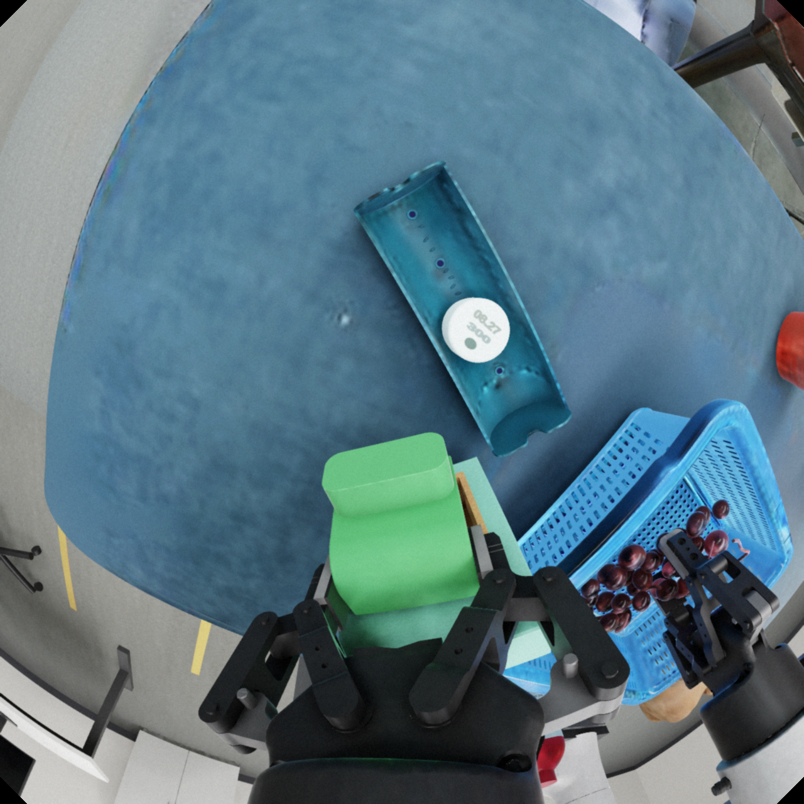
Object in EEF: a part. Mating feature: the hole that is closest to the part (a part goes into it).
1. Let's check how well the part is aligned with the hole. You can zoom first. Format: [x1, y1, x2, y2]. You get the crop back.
[310, 400, 600, 690]
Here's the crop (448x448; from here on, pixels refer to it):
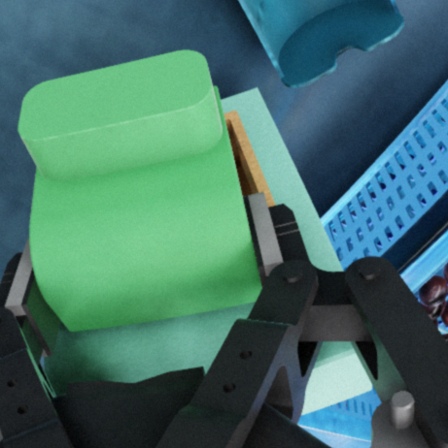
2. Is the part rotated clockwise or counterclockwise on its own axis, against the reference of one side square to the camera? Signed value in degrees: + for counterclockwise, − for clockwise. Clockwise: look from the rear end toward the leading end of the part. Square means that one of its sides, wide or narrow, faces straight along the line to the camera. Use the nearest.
-15
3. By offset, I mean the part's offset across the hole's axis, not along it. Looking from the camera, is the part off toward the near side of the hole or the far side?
Near side
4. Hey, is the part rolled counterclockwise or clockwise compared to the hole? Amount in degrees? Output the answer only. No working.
6° clockwise
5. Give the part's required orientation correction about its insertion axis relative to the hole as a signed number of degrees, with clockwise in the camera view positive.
-6°
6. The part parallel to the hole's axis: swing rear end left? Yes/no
Yes
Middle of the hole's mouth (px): [164, 207]
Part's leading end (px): [158, 240]
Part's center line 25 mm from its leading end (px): [140, 197]
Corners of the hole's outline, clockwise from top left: [71, 167], [229, 118], [281, 252], [83, 309]
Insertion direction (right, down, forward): [0.28, 0.81, 0.51]
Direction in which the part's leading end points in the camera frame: [0.25, 0.82, 0.51]
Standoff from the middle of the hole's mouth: 1.4 mm
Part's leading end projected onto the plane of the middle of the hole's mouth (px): [159, 242]
